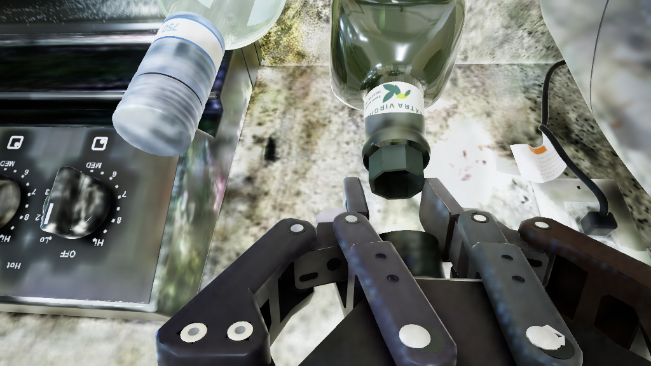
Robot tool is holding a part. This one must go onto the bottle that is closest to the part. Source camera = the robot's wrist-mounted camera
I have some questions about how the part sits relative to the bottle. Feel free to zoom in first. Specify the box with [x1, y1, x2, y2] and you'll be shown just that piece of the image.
[330, 130, 490, 290]
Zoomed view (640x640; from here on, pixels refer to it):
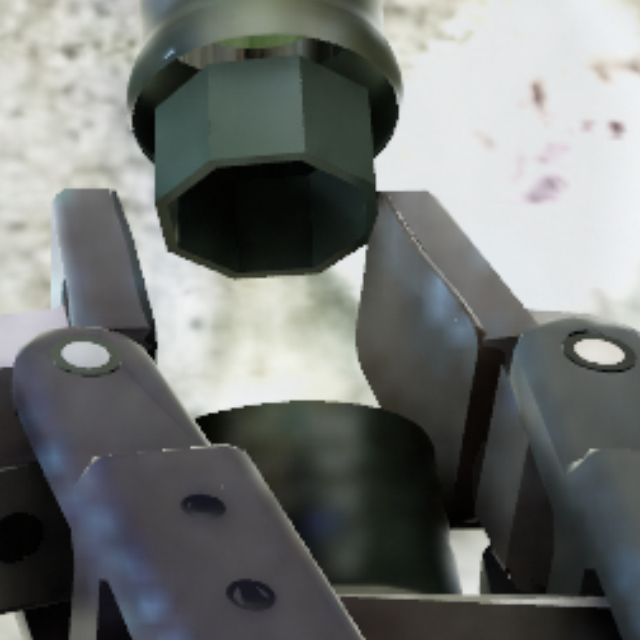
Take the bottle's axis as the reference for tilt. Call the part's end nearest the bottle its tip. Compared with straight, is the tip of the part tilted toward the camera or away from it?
The tip is tilted 3° toward the camera.
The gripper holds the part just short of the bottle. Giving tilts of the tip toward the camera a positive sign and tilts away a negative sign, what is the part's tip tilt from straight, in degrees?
+3°
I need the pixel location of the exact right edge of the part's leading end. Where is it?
(434, 452)
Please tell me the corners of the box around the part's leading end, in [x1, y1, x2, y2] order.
[121, 399, 434, 521]
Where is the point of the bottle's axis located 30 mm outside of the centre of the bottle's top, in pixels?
(277, 466)
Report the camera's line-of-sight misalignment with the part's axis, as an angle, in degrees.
68
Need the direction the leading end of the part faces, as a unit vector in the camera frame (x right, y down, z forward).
[-0.02, -0.84, 0.54]
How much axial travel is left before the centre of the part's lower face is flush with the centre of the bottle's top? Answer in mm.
30 mm
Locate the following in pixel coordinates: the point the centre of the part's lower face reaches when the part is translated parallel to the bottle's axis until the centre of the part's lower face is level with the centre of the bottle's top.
(266, 221)
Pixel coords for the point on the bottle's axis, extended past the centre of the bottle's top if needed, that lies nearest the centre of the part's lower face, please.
(277, 464)
